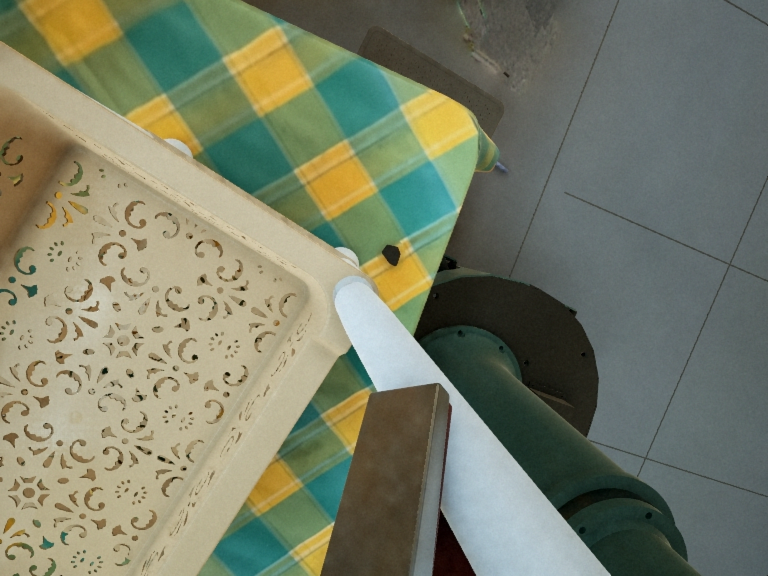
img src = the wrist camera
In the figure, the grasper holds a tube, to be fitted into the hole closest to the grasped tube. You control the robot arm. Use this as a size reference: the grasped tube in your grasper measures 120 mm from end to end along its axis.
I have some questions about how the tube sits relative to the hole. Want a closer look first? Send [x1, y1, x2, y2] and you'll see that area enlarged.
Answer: [310, 250, 450, 390]
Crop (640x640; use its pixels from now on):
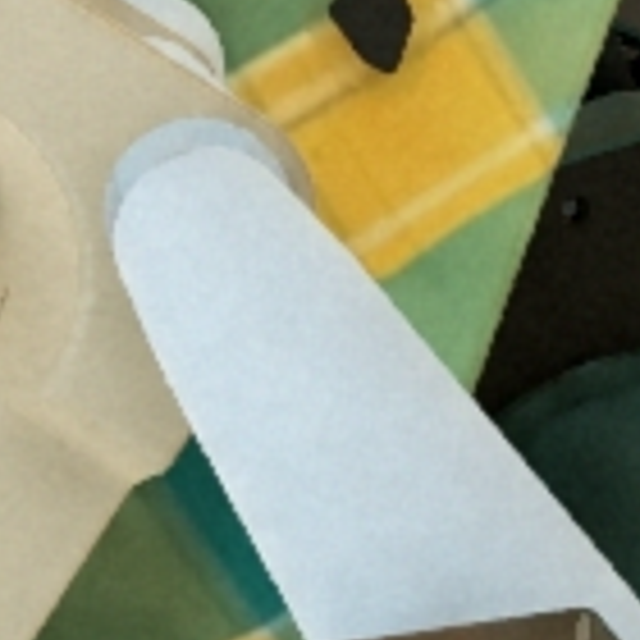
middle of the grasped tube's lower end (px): (199, 228)
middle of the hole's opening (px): (198, 212)
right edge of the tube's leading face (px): (285, 217)
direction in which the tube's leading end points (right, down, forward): [-0.35, -0.40, 0.85]
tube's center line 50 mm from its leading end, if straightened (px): (256, 364)
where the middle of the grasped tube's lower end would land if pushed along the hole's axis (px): (196, 219)
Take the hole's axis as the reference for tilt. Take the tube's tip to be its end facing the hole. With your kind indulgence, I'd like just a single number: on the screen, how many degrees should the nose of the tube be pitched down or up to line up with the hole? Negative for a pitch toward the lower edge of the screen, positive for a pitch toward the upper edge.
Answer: -17°
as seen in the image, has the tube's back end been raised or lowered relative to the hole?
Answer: it's been lowered.
